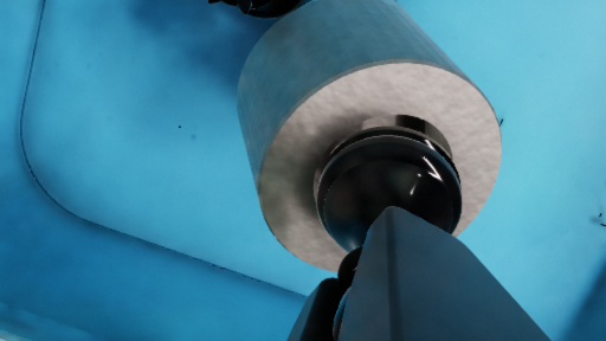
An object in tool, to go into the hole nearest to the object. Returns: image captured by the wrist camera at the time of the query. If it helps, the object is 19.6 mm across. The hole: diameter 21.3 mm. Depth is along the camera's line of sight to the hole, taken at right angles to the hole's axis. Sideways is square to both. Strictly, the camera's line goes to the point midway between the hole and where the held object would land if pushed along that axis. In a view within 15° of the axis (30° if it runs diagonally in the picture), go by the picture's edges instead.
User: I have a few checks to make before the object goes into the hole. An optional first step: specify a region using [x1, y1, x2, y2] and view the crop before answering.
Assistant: [220, 50, 460, 290]
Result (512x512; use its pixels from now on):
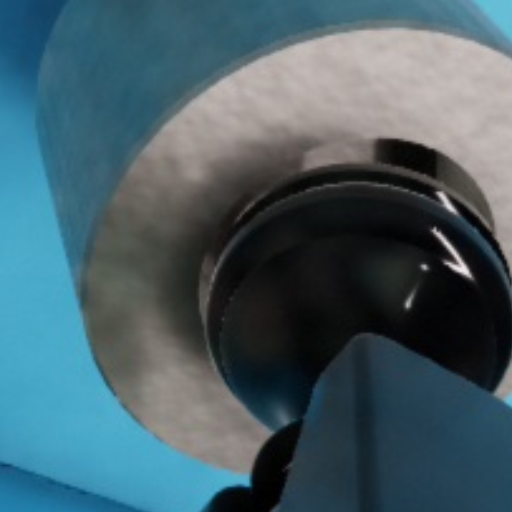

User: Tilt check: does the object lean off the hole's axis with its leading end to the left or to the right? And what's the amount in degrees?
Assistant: 18° right

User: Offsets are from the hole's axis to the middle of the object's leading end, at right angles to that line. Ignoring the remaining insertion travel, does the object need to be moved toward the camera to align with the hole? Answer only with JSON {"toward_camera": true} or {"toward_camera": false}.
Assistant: {"toward_camera": false}

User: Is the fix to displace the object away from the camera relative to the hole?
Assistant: Yes

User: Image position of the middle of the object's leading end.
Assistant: (360, 285)

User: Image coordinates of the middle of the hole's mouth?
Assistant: (349, 275)

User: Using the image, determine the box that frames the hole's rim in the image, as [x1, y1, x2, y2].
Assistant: [199, 137, 496, 398]

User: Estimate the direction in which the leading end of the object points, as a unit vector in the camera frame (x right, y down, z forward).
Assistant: [0.14, -0.54, 0.83]

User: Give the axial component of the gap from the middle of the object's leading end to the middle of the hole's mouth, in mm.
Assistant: 4

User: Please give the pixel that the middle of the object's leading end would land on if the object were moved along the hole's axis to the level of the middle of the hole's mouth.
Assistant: (345, 257)

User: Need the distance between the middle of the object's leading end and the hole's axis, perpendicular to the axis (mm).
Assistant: 2
